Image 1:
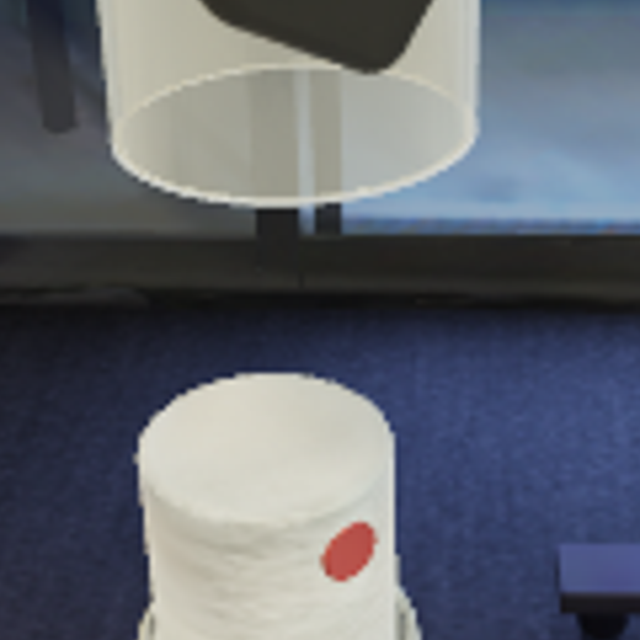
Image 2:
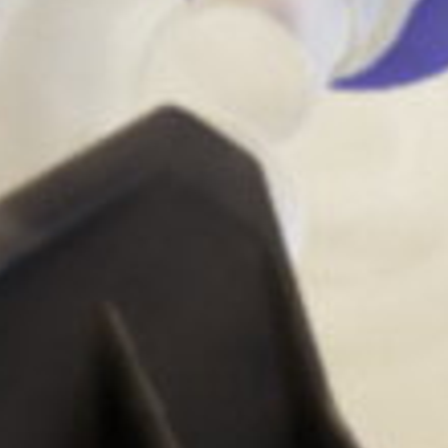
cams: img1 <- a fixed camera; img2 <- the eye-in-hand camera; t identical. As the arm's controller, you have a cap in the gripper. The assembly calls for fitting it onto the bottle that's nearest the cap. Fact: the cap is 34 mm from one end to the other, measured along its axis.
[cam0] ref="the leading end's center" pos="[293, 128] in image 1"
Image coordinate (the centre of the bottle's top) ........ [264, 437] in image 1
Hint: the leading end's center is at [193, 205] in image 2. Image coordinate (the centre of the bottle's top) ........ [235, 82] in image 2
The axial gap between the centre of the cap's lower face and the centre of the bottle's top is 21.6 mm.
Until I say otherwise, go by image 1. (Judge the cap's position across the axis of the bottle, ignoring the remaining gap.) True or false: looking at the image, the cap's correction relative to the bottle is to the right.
False

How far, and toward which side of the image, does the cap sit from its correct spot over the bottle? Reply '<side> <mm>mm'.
right 3.1mm

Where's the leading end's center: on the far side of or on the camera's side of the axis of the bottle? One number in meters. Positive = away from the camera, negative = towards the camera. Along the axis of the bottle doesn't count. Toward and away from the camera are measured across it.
+0.0014

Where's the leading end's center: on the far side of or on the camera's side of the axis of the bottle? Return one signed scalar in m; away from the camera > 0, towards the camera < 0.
+0.0014
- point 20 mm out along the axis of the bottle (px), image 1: [244, 165]
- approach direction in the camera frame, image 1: [0.05, 0.87, 0.50]
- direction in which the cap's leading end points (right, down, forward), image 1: [0.04, 0.87, 0.50]
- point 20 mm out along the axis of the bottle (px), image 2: [180, 168]
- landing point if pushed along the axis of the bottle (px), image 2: [251, 108]
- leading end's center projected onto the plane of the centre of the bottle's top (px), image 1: [310, 422]
